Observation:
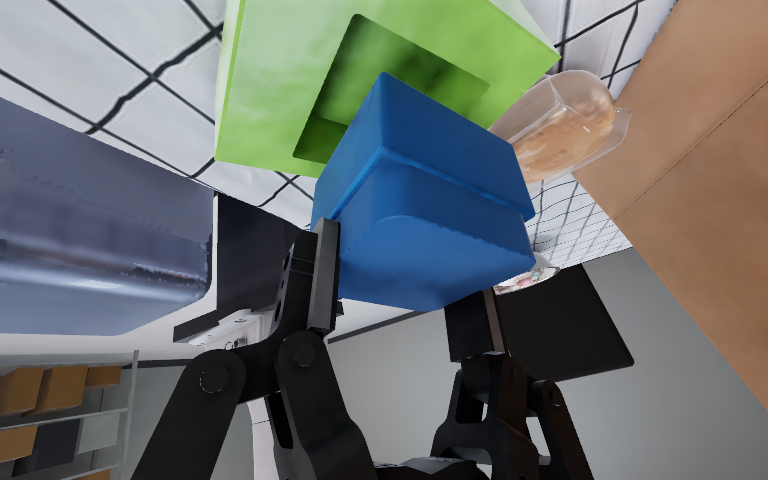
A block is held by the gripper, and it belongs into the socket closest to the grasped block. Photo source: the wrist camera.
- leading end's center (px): (407, 164)
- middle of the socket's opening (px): (387, 122)
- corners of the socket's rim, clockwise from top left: (354, 11), (492, 85), (405, 180), (291, 157)
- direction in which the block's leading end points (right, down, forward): [-0.02, -0.86, 0.51]
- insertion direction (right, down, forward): [-0.22, -0.88, 0.42]
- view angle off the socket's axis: 45°
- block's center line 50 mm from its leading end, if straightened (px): (441, 267)
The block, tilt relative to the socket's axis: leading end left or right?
right
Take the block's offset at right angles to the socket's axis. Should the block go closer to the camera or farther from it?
Closer
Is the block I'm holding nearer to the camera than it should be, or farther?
It's farther than it should be.
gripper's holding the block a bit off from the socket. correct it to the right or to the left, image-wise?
to the left
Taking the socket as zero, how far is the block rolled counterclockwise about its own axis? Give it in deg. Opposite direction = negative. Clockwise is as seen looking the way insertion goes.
0
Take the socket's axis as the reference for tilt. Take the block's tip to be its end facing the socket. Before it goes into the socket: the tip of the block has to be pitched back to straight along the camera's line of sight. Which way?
Toward the lens
